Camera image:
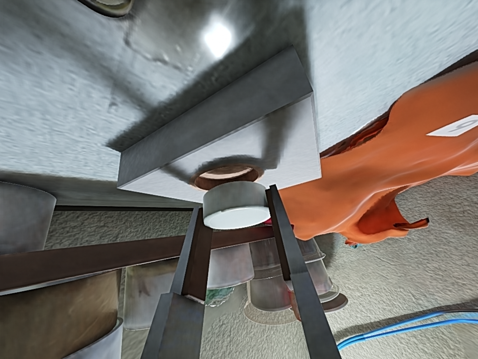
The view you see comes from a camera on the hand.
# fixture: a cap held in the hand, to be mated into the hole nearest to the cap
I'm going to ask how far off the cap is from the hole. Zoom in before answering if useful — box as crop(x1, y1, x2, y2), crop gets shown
crop(170, 100, 310, 240)
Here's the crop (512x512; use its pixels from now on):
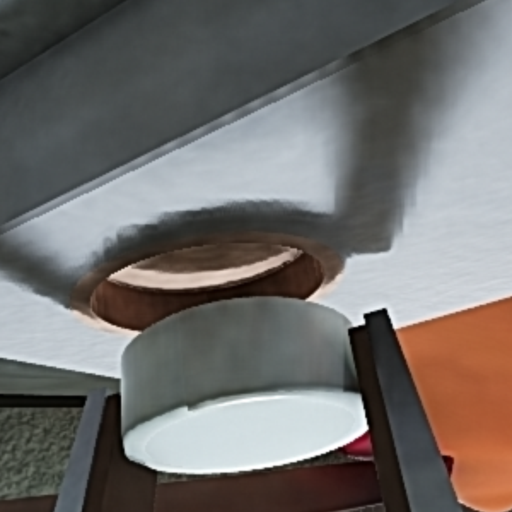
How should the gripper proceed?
Tilt the cap's rear end 9° further from the camera, pivoting on its leading end. Shift the cap 3.7 mm to the left. Then push it straight in.
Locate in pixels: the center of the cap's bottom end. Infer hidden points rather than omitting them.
(239, 352)
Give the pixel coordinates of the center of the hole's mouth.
(210, 295)
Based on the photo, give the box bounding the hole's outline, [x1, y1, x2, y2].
[90, 242, 324, 333]
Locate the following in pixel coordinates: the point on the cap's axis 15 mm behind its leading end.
(250, 435)
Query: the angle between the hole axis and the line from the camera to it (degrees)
69°
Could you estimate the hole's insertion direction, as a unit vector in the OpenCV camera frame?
[-0.16, -0.92, 0.35]
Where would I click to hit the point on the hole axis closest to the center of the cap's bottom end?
(218, 355)
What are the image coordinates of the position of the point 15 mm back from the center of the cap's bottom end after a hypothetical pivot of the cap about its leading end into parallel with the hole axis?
(252, 438)
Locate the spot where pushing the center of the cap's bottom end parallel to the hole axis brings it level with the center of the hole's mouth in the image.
(230, 292)
